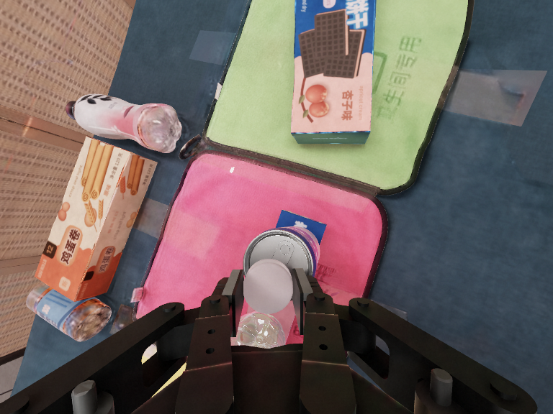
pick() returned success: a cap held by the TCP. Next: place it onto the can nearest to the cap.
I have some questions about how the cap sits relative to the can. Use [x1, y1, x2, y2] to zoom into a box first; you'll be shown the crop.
[200, 190, 360, 350]
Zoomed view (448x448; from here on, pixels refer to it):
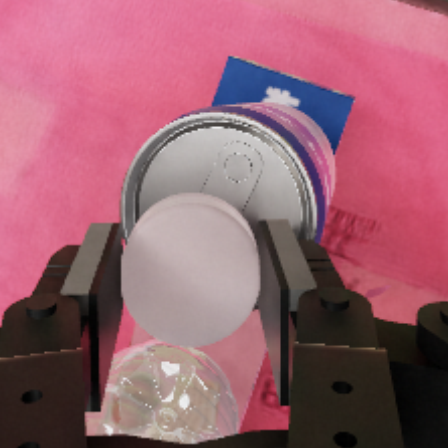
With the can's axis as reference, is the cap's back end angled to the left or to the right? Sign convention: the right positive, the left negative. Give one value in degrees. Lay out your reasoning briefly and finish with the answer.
Leading end at (191, 258)
10 mm back along its center line: (190, 270)
If it were straight, that would be at (181, 269)
The difference has a component of 9.4 px to the right
At about 4.17 px/mm, that's 9.4 / 4.17 = 2.3 mm
Its back end leans asin(2.3 / 10) = 13° that way, so its leading end points to the left
Final answer: +13
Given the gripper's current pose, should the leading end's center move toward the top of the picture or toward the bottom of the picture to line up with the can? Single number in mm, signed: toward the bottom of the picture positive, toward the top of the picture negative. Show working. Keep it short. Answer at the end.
Leading end at (191, 258), can at (216, 211)
Gap along the axis ≈ 6.7 mm
Pushed straight on, it lands at (198, 252)
Its miss has a component of 41.9 px toward the bottom of the picture
Scale that way ≈ 3.95 px/mm
Offset = 41.9 / 3.95 = 10.6 mm
Final answer: -10.6
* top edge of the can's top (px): (216, 126)
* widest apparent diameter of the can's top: 172 px
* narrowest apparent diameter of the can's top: 162 px
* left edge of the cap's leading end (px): (125, 259)
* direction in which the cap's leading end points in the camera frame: [-0.01, 0.05, 1.00]
